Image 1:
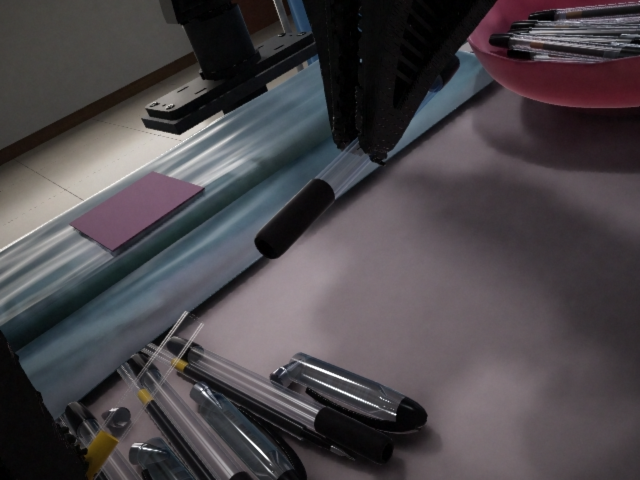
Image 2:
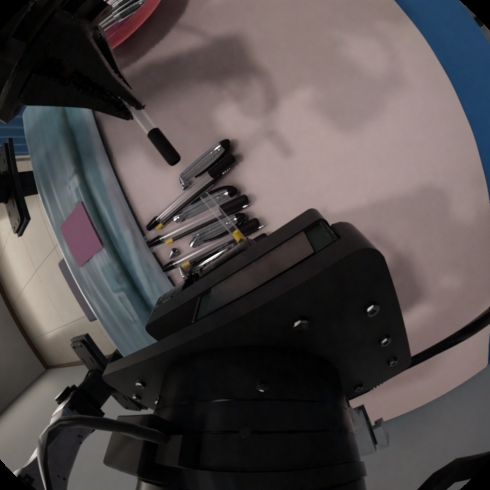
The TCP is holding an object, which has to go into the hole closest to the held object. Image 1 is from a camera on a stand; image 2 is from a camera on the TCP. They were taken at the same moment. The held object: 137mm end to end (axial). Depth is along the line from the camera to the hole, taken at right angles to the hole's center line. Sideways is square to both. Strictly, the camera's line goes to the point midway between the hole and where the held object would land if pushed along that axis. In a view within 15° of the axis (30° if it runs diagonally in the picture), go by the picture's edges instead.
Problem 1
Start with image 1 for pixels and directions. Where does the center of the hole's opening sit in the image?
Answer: [265, 247]
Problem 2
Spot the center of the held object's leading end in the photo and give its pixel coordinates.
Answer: [194, 317]
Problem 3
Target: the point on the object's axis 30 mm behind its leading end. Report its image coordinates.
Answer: [113, 431]
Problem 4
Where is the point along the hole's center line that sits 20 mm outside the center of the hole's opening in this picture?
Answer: [219, 299]
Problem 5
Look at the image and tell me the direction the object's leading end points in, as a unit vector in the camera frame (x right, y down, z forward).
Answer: [0.50, -0.77, 0.39]
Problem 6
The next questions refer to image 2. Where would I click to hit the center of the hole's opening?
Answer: [175, 161]
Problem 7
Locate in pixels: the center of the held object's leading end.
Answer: [203, 194]
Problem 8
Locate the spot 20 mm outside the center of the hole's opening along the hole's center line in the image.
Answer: [194, 184]
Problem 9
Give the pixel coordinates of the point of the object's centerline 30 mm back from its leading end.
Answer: [233, 231]
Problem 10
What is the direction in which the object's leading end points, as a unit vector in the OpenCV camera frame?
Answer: [-0.60, -0.72, -0.36]
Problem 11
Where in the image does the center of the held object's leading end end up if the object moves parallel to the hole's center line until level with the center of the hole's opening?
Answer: [175, 160]
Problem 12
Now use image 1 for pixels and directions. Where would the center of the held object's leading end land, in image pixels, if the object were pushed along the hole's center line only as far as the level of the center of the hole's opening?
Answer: [265, 240]
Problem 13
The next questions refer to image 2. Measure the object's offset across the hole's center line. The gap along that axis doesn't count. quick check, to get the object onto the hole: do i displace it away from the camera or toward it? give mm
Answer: away from the camera, 3 mm
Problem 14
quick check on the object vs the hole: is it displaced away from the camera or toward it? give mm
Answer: toward the camera, 3 mm
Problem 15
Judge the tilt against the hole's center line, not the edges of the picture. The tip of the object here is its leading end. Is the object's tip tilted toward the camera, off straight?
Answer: Yes.
